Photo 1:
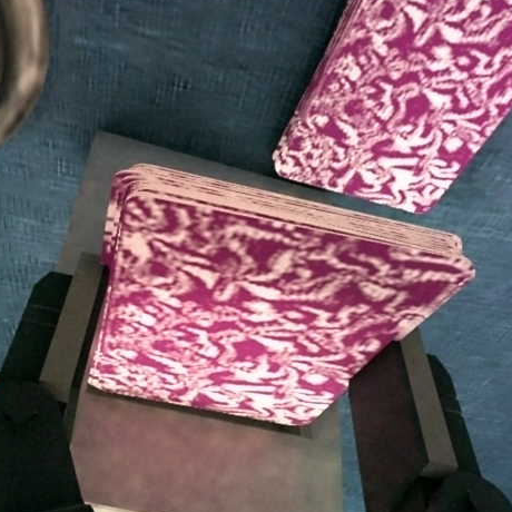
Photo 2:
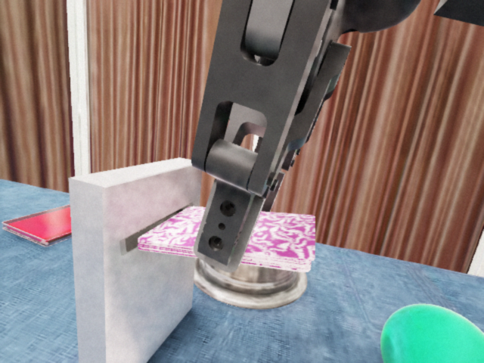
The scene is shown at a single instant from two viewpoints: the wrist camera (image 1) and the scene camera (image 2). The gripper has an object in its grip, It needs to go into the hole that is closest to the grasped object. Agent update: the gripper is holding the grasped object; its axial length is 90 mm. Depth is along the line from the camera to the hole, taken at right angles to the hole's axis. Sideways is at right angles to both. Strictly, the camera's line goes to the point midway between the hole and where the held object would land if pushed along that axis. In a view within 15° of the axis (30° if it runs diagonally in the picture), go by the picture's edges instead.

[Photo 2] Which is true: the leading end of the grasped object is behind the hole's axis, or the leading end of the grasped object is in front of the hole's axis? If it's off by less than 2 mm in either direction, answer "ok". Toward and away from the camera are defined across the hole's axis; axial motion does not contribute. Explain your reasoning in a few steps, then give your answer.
Photo 2: leading end at (166, 223), hole at (164, 223)
Photo 1: leading end at (193, 397), hole at (190, 398)
Let g be the gap along the axis, d the offset away from photo 2's camera, and s the offset downward in photo 2
s ≈ -0.2 mm
In photo 2 it looks 1.0 mm out along the axis: 0.84 g + 0.54 d = 1.0
In photo 1 it looks 0.5 mm across the axis (right is positive): -0.99 d + 0.14 s = 0.5
Solving: g = 1.5 mm, d = -0.5 mm
So: ok

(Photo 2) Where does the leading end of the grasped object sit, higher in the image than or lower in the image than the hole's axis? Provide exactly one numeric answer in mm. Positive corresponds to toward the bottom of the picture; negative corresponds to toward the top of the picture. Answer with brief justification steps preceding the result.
Leading end at (166, 223), hole at (164, 223)
Gap along the axis ≈ 1.6 mm
Pushed straight in, it lands at (164, 223)
Its miss has a component of 0.4 px toward the top of the picture
Scale that way ≈ 1.64 px/mm
Offset = 0.4 / 1.64 = 0.2 mm
So: -0.2

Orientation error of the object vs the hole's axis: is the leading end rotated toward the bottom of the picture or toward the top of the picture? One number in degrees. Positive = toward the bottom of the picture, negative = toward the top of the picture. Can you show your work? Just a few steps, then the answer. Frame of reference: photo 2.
Leading end at (166, 223)
50 mm back along its center line: (242, 231)
If it were straight, that would be at (240, 245)
The difference has a component of 13.6 px toward the top of the picture
At about 1.8 px/mm, that's 13.6 / 1.8 = 7.6 mm
Its rear end leans asin(7.6 / 50) = 9° that way, so its leading end points toward the bottom of the picture
So: 9
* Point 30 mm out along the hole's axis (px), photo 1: (223, 343)
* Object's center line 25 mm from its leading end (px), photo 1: (213, 363)
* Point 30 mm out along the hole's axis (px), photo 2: (206, 235)
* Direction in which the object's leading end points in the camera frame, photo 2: [-0.96, -0.04, 0.29]
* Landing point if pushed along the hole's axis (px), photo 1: (191, 400)
